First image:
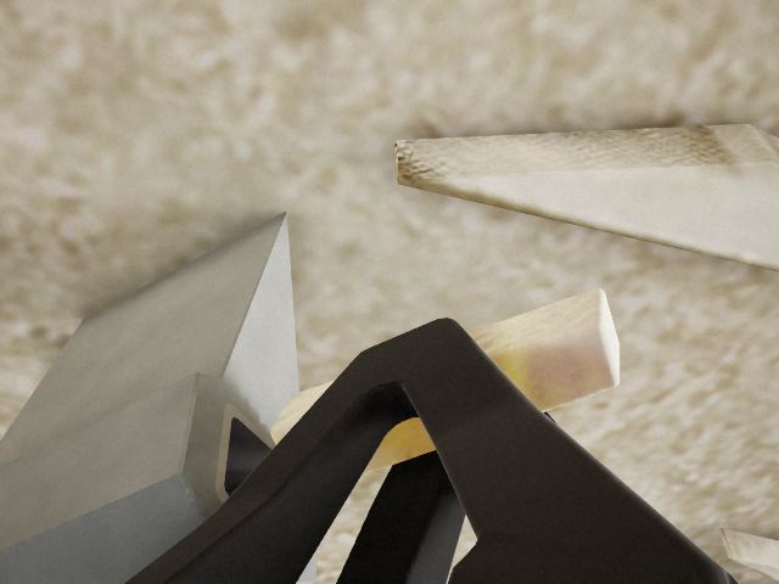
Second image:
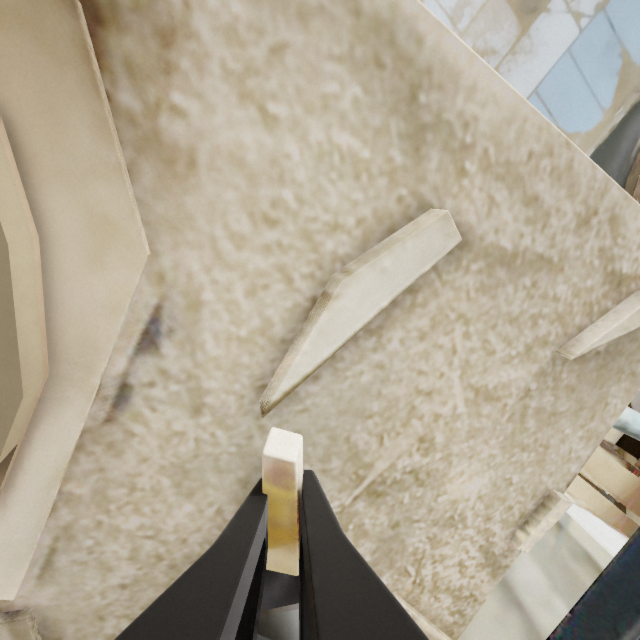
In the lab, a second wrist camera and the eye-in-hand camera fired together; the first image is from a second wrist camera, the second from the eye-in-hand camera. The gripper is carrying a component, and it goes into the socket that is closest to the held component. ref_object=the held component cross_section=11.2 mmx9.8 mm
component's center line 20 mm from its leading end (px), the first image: (418, 402)
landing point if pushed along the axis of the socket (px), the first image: (265, 458)
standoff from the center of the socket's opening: 5.2 mm
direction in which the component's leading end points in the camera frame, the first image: [-0.85, 0.35, 0.40]
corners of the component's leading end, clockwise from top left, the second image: (271, 539), (305, 545), (298, 578), (262, 571)

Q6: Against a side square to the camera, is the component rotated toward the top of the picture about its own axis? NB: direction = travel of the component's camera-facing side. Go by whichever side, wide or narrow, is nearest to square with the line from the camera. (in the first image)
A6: no
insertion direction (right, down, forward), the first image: [-0.86, 0.40, 0.32]

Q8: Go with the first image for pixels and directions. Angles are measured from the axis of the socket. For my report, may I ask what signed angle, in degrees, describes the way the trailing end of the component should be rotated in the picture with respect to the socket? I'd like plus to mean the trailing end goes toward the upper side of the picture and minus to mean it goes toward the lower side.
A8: +3°

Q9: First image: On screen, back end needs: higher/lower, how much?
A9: Higher, 3°
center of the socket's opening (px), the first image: (259, 478)
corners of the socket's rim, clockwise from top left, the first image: (232, 413), (291, 467), (286, 543), (221, 490)
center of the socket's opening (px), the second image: (283, 583)

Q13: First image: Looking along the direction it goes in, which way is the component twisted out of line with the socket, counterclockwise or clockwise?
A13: It's twisted 21° clockwise out of line.
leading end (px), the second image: (284, 557)
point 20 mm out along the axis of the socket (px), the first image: (384, 426)
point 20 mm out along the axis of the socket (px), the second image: (283, 533)
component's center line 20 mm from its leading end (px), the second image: (284, 513)
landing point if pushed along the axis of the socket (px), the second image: (284, 569)
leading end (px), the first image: (295, 445)

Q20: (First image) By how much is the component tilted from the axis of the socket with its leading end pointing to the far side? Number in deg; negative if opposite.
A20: 5

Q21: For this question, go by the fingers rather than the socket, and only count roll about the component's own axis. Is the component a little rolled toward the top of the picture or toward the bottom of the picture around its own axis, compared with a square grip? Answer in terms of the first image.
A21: up

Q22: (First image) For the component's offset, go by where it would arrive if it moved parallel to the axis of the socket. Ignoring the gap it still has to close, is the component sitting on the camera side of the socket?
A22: No

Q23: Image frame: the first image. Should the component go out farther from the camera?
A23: No

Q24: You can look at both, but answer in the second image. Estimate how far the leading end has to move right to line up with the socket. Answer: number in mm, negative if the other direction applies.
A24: -0.3
